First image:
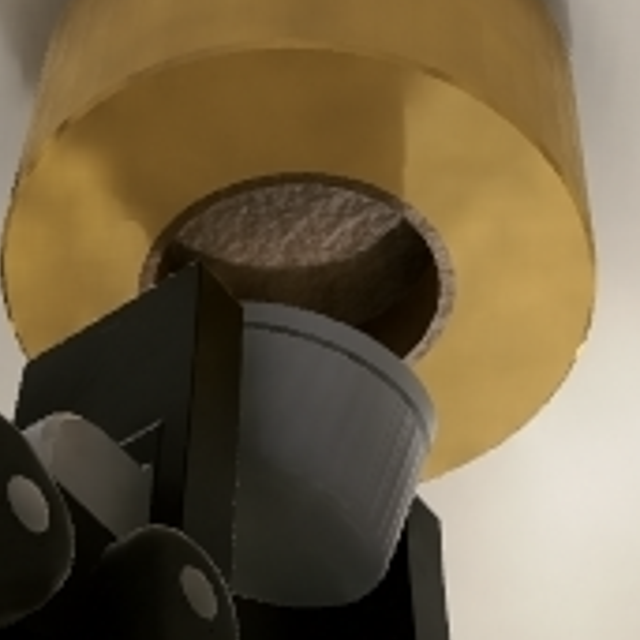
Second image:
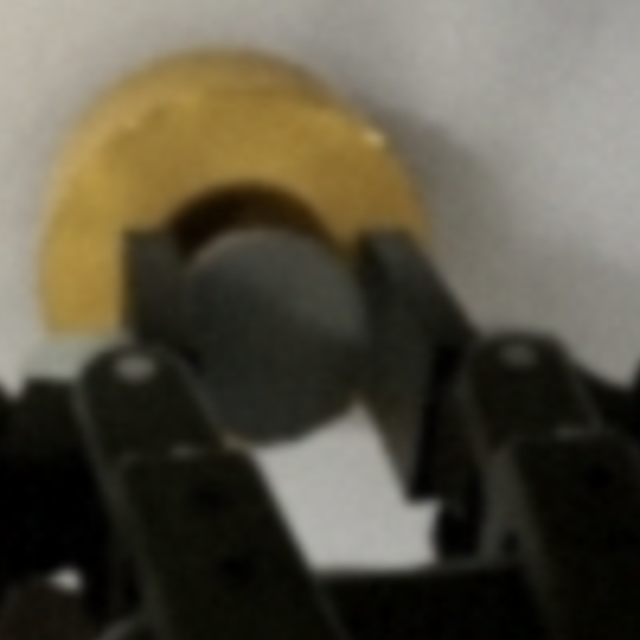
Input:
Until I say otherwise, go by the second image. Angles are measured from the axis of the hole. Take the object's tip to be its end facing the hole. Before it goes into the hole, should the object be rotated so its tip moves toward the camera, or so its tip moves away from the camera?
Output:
It should be rotated so its tip moves toward the camera.
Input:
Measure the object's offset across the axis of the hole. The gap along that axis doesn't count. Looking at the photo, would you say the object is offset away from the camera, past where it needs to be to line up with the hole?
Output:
Yes
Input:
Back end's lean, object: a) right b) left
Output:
a
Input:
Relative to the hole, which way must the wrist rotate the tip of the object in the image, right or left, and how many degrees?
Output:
Right, 7 degrees
